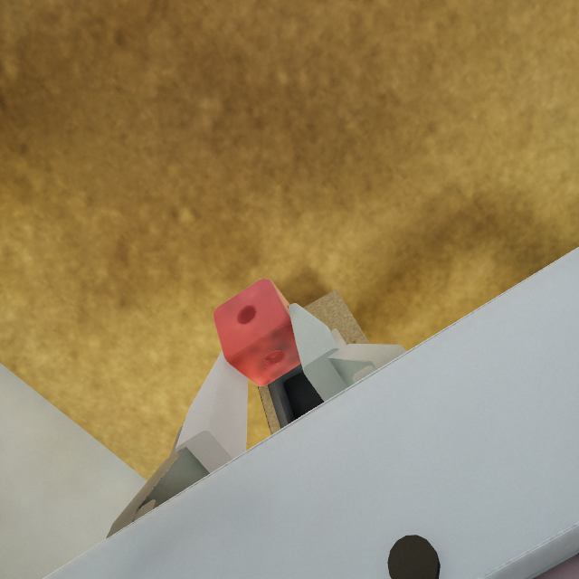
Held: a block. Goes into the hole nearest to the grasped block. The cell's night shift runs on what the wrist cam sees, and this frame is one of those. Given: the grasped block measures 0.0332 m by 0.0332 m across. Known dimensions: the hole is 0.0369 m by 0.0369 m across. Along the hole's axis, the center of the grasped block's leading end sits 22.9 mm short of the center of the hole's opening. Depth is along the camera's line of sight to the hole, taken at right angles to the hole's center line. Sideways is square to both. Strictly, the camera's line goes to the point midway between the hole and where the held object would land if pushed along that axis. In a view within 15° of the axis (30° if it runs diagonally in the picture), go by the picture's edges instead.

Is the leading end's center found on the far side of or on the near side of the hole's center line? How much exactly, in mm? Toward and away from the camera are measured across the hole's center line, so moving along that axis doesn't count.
far side, 13.4 mm
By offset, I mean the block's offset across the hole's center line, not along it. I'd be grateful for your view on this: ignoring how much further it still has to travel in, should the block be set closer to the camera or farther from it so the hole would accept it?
closer
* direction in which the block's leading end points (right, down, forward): [0.42, 0.57, 0.70]
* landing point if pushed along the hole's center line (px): (296, 366)
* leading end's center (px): (278, 347)
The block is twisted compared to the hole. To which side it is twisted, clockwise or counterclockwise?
Counterclockwise
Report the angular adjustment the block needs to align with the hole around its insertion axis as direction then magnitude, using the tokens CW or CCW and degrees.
CW 3
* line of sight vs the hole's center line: 31°
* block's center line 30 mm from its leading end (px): (249, 317)
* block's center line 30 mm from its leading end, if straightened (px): (250, 317)
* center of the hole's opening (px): (309, 383)
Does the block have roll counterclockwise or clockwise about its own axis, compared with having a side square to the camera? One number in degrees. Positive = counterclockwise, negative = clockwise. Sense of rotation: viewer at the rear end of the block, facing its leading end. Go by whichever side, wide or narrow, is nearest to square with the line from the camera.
-16
